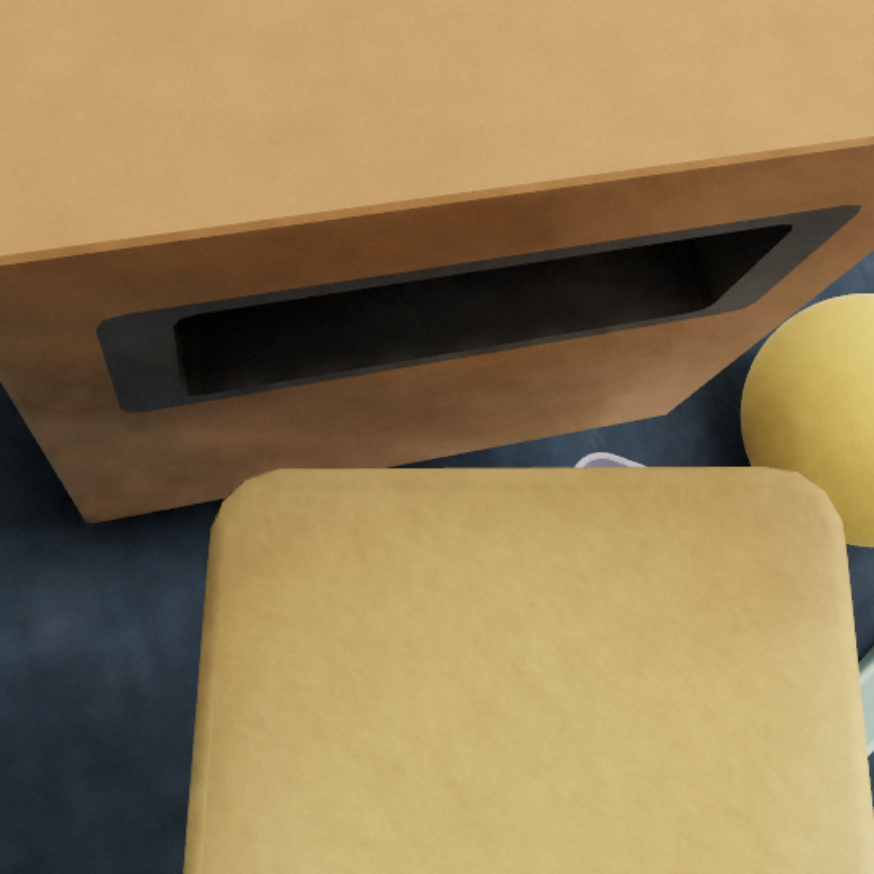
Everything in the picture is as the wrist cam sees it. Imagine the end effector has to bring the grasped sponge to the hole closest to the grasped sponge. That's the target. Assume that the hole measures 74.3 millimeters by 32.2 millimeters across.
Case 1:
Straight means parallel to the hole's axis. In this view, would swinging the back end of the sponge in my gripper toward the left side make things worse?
Yes
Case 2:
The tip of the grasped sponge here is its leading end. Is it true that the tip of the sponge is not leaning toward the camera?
Yes
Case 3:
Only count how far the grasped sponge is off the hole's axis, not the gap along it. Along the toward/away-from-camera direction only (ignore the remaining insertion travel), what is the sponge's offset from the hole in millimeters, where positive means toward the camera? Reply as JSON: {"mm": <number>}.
{"mm": -3.0}
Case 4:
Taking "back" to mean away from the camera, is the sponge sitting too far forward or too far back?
too far back
